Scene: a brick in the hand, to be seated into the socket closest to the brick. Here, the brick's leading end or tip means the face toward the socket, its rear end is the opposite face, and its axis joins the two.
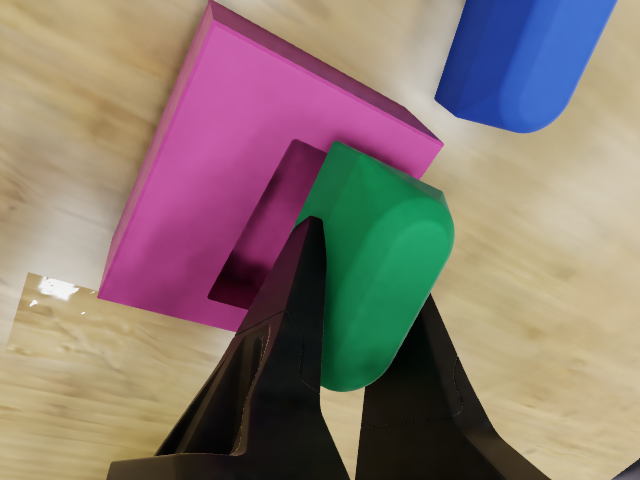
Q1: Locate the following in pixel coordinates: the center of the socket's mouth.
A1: (291, 240)
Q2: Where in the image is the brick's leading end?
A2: (331, 248)
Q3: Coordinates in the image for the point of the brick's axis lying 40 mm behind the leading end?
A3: (390, 308)
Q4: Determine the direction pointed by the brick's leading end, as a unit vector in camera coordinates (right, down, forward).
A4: [-0.36, -0.37, 0.86]
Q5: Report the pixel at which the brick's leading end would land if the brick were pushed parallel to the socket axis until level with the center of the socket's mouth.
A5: (325, 232)
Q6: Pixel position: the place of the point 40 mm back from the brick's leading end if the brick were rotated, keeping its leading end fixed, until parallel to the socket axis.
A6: (366, 335)
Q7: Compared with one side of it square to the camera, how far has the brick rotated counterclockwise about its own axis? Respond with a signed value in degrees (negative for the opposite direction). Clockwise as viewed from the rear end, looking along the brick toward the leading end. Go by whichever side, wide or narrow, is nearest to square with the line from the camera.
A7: 22.4
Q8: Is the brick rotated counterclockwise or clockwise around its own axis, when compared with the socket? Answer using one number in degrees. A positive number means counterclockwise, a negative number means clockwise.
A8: -0.4
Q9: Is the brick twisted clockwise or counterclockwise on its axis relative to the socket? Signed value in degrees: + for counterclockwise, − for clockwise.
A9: -0.4
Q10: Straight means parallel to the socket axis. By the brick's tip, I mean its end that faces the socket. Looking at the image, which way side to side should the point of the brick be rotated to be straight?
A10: Right
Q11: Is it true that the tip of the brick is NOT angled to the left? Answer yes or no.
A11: no
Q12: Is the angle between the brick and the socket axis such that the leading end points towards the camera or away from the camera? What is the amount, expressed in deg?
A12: Away, 7.6°
